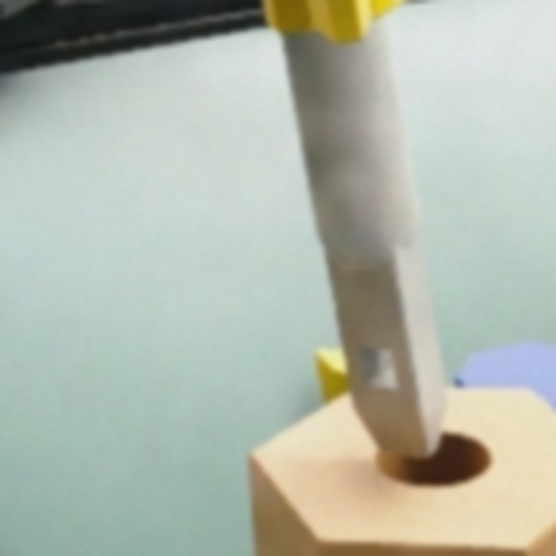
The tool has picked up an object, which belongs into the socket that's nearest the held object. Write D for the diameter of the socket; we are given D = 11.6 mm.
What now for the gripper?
Swing the object's top 7° to the right and 5° nearer to the camera, pivoting on its lower end. Shift the object 2.4 mm to the right and 1.2 mm further from the camera. Then push it straight in.
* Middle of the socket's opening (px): (433, 458)
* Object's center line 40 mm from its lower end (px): (338, 56)
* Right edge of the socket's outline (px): (492, 457)
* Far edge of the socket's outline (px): (431, 430)
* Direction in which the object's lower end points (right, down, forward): [0.18, 0.97, 0.19]
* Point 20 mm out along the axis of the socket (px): (426, 270)
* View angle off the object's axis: 67°
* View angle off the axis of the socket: 62°
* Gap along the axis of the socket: 1.4 mm
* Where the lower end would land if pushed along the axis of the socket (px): (408, 464)
